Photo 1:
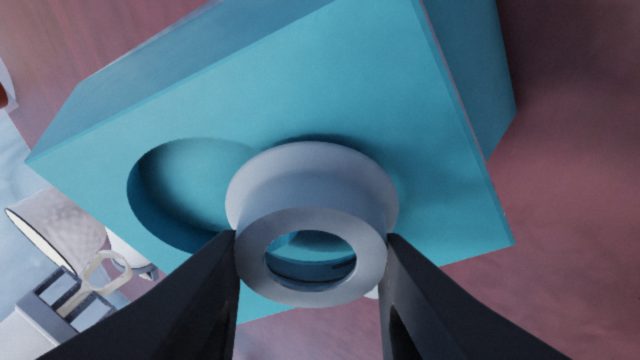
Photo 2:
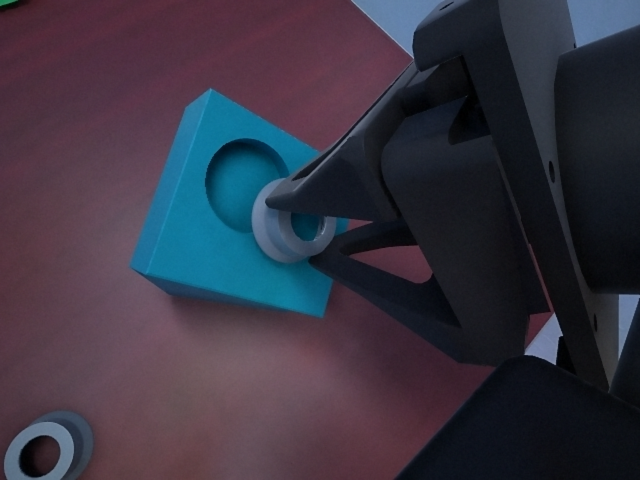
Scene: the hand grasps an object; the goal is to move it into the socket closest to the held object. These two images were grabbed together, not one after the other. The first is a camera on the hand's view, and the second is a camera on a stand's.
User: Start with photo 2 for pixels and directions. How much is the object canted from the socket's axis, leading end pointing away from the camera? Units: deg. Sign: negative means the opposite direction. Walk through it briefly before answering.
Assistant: If it were straight, the object would be seen about 32° from end-on
It's seen about 35° from end-on
Its back end leans 35 - 32 = 3° farther from the camera, so its leading end points closer to the camera
So: -3

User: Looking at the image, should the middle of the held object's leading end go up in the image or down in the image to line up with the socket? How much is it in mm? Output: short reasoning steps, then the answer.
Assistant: Leading end at (288,220), socket at (251,186)
Gap along the axis ≈ 3.2 mm
Pushed straight in, it lands at (285,220)
Its miss has a component of 36.7 px down in the image
Scale that way ≈ 2.27 px/mm
Offset = 36.7 / 2.27 = 16.2 mm
So: Up, 16.2 mm

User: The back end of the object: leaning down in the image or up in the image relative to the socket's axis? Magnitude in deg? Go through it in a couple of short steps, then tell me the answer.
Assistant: Leading end at (288,220)
10 mm back along its center line: (301,219)
If it were straight, that would be at (301,220)
The difference has a component of 0.8 px up in the image
At about 2.33 px/mm, that's 0.8 / 2.33 = 0.3 mm
Its back end leans asin(0.3 / 10) = 2° that way, so its leading end points down in the image
So: Up, 2°

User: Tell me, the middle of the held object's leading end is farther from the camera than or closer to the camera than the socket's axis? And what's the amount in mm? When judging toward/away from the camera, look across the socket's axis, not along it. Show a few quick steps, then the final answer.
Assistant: Photo 2: leading end at (288,220), socket at (251,186)
Photo 1: leading end at (312,209), socket at (217,206)
Let g be the gap along the axis, d the offset away from photo 2's camera, and s the offset downward in photo 2
s ≈ 16.2 mm
In photo 2 it looks 13.2 mm out along the axis: 0.46 g + 0.88 d - 0.1 s = 13.2
In photo 1 it looks -3.5 mm out along the axis: 0.74 g - 0.63 d + 0.23 s = -3.5
Solving: g = 3.2 mm, d = 15.2 mm
So: Farther, 15.2 mm
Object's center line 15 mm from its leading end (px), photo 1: (310,262)
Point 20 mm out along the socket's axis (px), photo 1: (201,278)
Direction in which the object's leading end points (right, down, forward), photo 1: [0.01, -0.65, 0.76]
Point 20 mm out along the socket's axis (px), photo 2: (275,182)
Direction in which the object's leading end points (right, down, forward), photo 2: [-0.63, 0.00, 0.78]
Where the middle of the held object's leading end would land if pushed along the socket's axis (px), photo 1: (312,199)

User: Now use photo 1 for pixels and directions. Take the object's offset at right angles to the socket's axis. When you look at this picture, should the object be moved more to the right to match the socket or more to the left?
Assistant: left

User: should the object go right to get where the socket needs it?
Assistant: no
